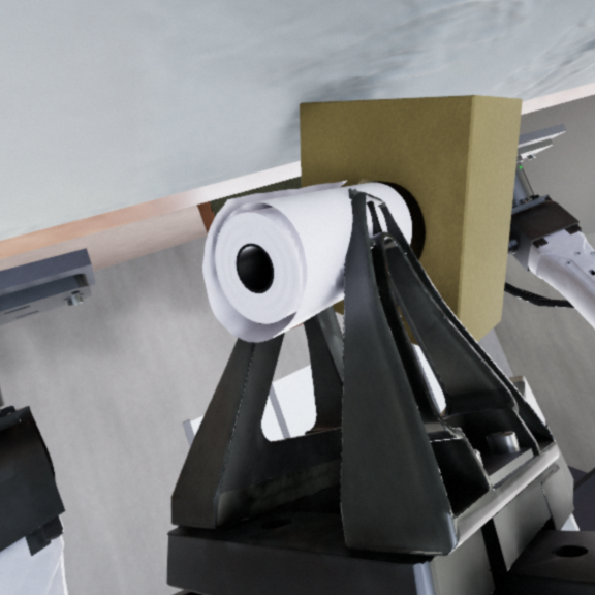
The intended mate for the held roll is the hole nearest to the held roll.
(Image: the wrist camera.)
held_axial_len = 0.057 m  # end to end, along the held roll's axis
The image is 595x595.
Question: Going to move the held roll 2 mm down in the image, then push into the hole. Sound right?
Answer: No. Tilt the held roll's back end 9.8° away from the camera, pivoting on its leading end. Then make that move, and push it straight in.
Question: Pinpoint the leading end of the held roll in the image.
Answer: (363, 232)
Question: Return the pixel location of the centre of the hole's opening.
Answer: (378, 233)
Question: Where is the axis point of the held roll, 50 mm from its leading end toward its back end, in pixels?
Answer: (268, 266)
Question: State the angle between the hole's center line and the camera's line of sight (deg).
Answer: 38.5°
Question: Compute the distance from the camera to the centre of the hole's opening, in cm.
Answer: 15.1 cm
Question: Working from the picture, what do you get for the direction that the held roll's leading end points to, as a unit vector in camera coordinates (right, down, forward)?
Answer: [0.55, -0.14, 0.82]
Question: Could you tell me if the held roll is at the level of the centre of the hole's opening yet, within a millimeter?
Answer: no
